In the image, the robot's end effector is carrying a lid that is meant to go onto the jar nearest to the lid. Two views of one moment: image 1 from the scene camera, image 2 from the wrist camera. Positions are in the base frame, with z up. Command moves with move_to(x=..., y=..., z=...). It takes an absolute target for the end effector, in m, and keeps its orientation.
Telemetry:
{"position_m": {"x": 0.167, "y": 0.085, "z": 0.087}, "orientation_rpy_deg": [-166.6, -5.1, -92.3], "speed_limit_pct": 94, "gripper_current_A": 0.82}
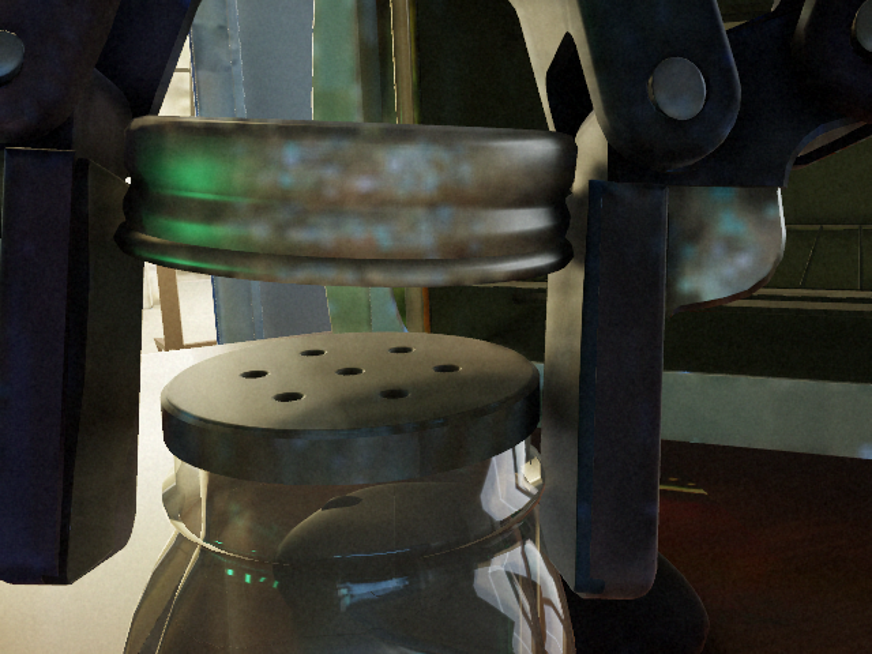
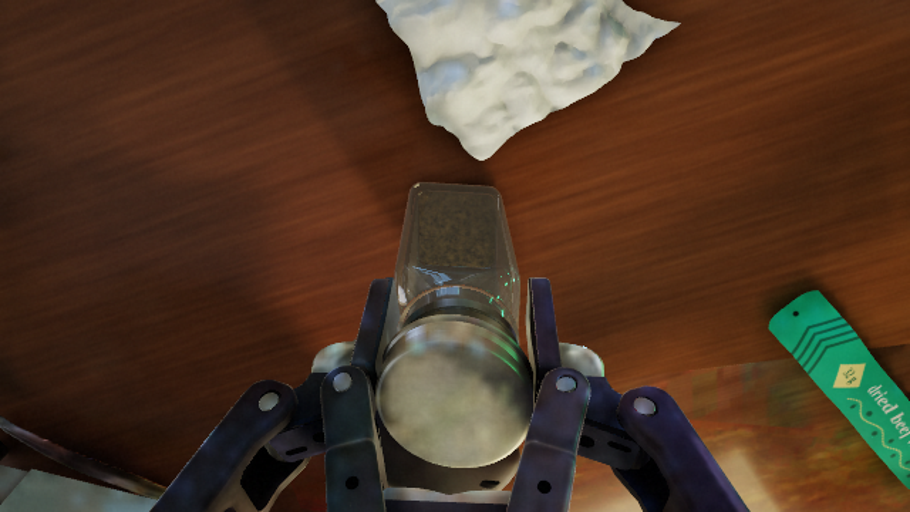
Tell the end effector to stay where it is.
move_to(x=0.167, y=0.085, z=0.087)

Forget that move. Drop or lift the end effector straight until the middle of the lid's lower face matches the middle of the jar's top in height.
move_to(x=0.167, y=0.085, z=0.073)
